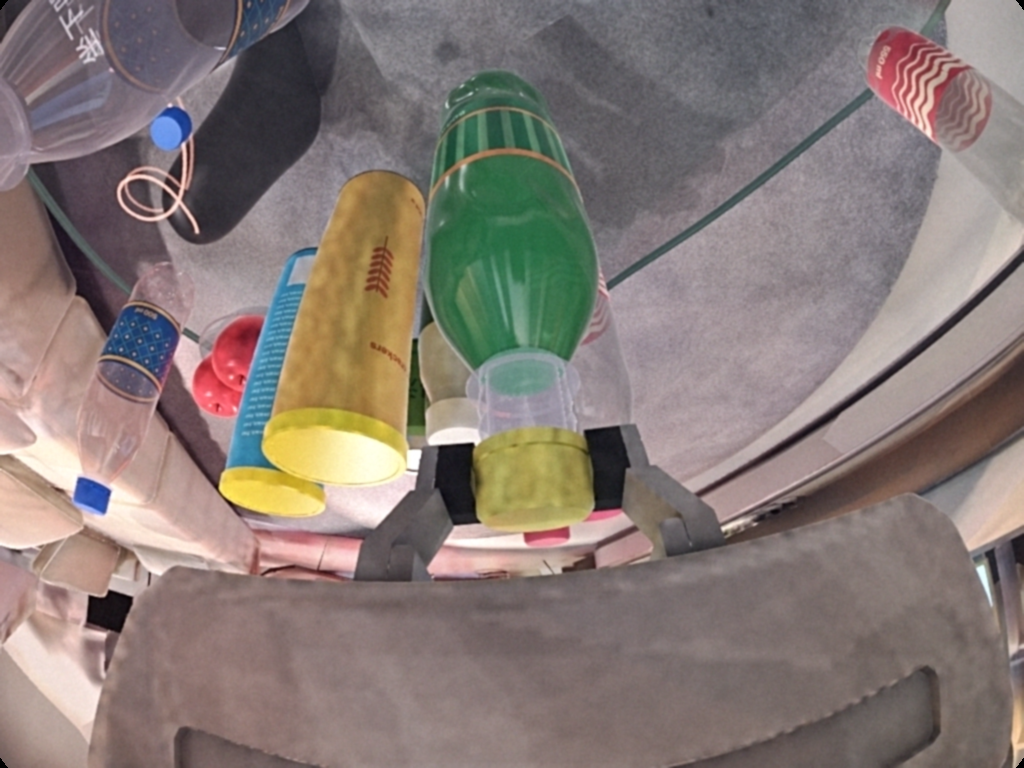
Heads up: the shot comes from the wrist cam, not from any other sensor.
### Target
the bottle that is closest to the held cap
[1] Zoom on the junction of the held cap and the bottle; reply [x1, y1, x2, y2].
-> [430, 400, 600, 570]
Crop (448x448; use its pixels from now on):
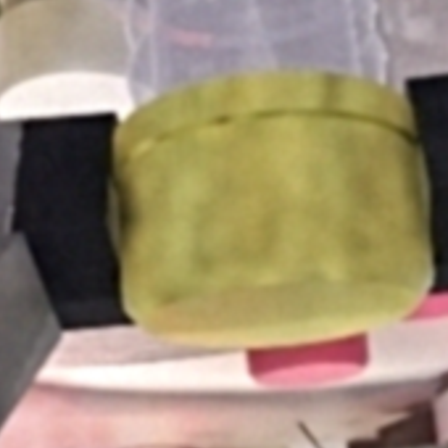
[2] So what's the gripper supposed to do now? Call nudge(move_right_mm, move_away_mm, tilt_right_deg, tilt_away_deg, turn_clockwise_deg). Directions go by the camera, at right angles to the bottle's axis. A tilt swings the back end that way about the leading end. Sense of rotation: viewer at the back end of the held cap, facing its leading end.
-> nudge(-0.2, -1.5, 0, -1, 0)
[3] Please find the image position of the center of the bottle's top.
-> (260, 116)
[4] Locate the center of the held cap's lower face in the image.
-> (264, 135)
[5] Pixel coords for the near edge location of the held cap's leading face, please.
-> (258, 72)
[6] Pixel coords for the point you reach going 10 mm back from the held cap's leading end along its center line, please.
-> (272, 227)
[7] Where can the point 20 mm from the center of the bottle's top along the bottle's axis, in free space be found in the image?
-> (279, 305)
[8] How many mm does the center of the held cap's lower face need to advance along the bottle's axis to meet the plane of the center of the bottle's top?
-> 1.5 mm
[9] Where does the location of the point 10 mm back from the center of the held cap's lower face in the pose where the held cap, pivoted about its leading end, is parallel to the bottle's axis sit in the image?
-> (273, 227)
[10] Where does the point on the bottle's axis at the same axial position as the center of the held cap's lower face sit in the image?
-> (262, 130)
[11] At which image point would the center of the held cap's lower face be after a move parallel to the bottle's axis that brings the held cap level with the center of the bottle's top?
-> (263, 122)
